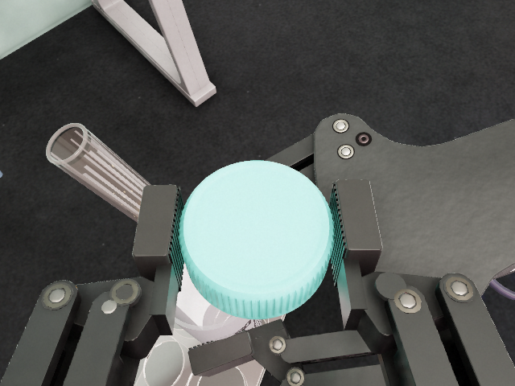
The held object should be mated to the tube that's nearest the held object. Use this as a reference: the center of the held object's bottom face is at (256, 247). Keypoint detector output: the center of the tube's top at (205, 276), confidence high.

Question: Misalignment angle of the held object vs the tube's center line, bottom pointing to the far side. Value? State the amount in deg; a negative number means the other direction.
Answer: -3
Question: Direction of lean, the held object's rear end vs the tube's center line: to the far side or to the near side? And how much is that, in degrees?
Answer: 3° to the far side
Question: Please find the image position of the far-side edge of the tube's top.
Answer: (193, 228)
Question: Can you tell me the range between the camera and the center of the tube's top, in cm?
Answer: 12.1 cm
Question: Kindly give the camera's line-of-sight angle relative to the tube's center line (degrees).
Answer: 17
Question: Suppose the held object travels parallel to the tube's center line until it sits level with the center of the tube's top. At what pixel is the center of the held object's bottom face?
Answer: (258, 265)
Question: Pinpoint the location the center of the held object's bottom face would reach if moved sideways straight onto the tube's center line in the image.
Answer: (197, 259)
